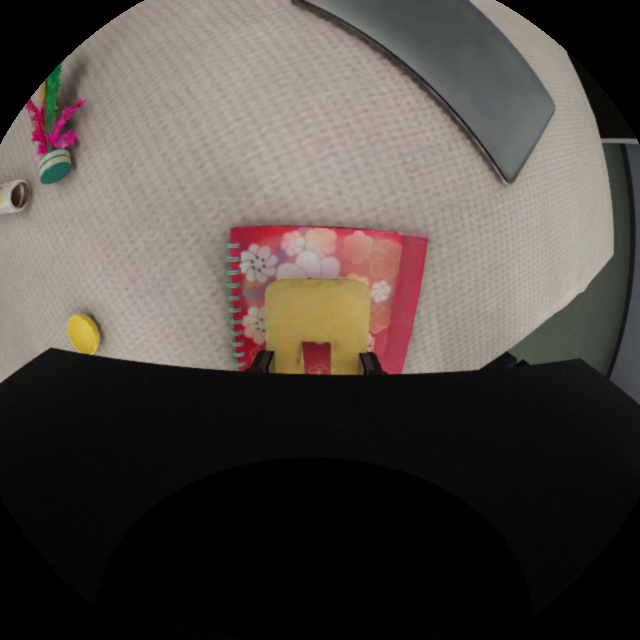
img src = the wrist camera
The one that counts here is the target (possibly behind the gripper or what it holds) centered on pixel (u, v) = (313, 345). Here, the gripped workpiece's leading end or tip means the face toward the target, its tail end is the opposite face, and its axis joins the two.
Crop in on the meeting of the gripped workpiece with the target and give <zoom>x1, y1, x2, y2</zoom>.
<zoom>140, 160, 490, 510</zoom>
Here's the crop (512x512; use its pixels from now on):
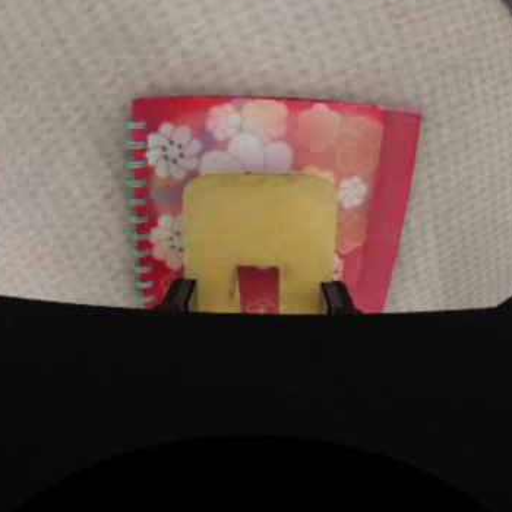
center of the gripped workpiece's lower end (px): (259, 277)
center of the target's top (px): (254, 271)
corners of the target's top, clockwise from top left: (131, 95), (386, 109), (336, 382), (155, 389)
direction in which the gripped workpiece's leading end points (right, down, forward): [0.00, -0.21, 0.98]
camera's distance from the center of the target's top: 23.0 cm
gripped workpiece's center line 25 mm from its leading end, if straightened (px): (265, 302)
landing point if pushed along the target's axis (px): (254, 256)

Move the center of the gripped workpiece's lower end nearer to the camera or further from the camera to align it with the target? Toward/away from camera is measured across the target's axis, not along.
further

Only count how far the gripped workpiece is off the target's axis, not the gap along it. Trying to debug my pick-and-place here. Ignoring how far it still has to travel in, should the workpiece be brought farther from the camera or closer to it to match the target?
Farther

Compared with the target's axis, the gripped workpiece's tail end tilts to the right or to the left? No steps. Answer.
left

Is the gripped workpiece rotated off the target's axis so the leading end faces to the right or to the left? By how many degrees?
right, 5°

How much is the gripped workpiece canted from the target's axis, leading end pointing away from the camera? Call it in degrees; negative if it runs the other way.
12

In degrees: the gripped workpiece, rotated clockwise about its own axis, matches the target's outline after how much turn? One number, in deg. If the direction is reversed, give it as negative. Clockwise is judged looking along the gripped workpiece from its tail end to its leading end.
2

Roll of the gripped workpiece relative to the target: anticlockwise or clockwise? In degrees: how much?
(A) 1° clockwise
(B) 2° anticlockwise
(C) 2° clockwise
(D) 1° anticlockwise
B
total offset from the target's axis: 11 mm
